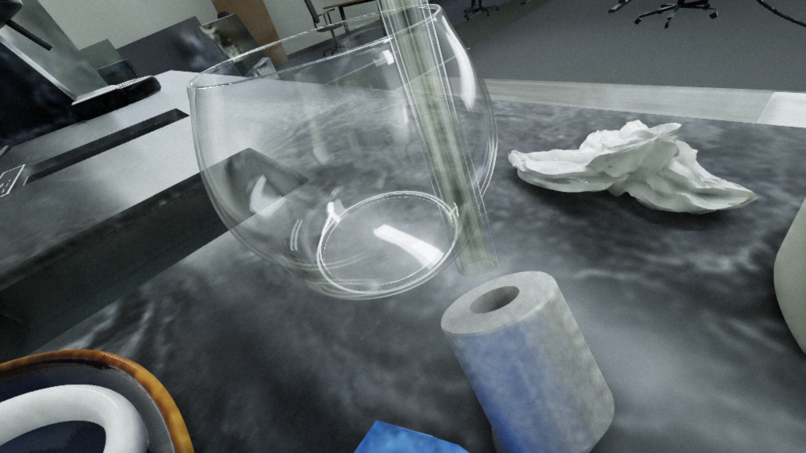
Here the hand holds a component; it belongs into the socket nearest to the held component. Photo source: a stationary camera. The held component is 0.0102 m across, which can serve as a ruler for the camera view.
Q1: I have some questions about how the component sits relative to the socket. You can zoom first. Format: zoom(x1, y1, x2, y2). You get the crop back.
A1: zoom(280, 140, 560, 420)
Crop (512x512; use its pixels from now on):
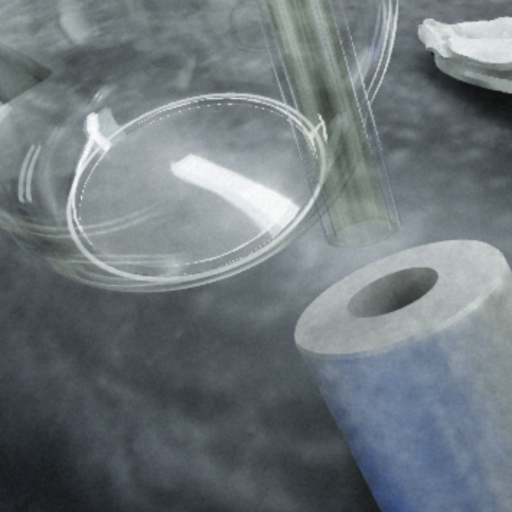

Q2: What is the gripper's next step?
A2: Tilt the component's back end 10 deg left and 7 deg to the far side, pivoting on its leading end. Shift the component 3.6 mm to the far side. Then slide it straight in.
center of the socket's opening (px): [391, 291]
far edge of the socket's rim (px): [383, 276]
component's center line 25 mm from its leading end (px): [311, 52]
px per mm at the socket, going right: 7.2
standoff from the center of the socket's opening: 10.1 mm
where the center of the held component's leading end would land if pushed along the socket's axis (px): [397, 299]
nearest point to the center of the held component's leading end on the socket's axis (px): [359, 227]
